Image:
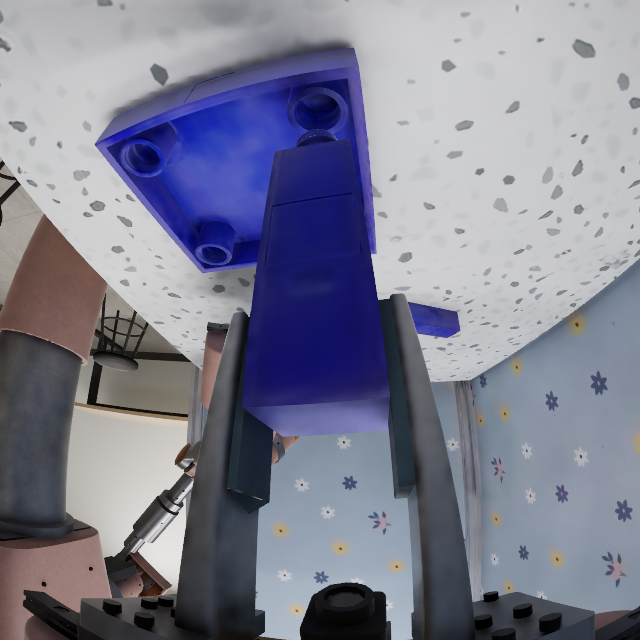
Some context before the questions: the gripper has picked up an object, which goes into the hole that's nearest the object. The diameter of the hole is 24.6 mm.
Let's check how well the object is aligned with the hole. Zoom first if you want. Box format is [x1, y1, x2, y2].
[190, 40, 430, 280]
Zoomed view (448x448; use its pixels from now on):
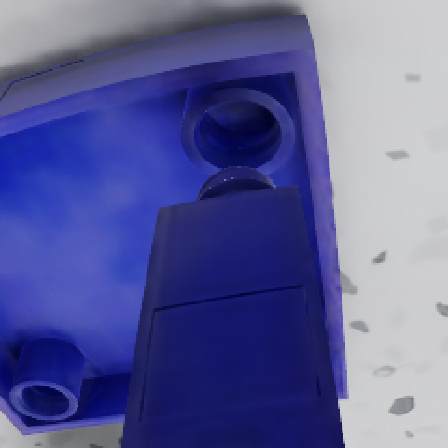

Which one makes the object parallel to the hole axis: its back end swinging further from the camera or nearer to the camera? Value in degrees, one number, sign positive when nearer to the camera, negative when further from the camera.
-8

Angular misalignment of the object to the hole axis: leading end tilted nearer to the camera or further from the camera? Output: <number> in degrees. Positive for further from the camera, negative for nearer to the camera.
8

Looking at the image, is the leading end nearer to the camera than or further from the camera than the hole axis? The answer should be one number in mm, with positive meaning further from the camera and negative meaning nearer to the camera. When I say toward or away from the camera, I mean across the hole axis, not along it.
3.6

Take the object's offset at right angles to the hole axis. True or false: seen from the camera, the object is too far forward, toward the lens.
False

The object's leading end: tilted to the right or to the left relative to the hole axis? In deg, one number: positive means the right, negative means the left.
-1
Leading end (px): (238, 199)
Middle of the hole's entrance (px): (237, 136)
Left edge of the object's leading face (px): (197, 199)
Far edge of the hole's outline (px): (236, 171)
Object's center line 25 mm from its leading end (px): (239, 249)
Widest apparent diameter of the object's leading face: 81 px
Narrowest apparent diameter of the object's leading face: 68 px
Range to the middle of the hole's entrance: 18.4 cm
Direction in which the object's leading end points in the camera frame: [-0.02, -0.85, 0.53]
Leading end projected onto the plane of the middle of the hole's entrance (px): (239, 146)
